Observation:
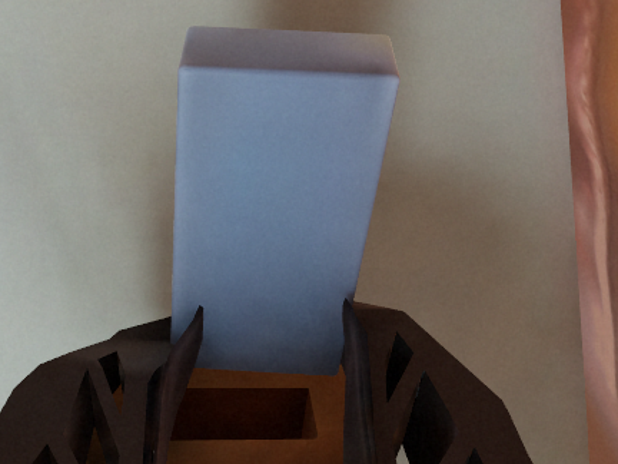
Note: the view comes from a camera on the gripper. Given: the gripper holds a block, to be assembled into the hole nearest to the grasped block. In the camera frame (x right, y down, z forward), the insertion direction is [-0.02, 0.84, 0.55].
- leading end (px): (254, 351)
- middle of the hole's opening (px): (233, 413)
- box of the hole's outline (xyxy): [151, 388, 321, 440]
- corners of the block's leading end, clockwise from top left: (174, 321), (334, 332), (339, 382), (169, 371)
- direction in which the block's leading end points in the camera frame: [-0.02, 0.77, 0.64]
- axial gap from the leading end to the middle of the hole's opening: 12.5 mm
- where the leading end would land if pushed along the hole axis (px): (249, 404)
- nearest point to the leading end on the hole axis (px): (237, 360)
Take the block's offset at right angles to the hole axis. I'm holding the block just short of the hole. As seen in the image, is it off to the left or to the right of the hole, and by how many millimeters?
To the right, 2.7 mm
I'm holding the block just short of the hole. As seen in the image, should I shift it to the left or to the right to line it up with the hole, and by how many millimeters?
To the left, 2.7 mm
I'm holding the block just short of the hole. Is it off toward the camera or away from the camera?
It's off away from the camera.
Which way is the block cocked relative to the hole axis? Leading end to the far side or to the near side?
far side
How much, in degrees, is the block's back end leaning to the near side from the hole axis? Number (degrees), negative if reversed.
6
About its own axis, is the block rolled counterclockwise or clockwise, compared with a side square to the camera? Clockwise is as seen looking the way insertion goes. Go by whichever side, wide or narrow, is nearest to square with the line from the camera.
counterclockwise
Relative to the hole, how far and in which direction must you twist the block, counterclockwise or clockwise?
Twist it 6° counterclockwise.
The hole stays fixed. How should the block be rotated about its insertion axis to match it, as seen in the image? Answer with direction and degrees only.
counterclockwise 6 degrees
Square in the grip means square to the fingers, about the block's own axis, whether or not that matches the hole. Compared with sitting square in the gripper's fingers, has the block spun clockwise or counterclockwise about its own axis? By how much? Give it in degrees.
0 degrees
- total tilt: 6 degrees
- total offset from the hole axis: 4.0 mm
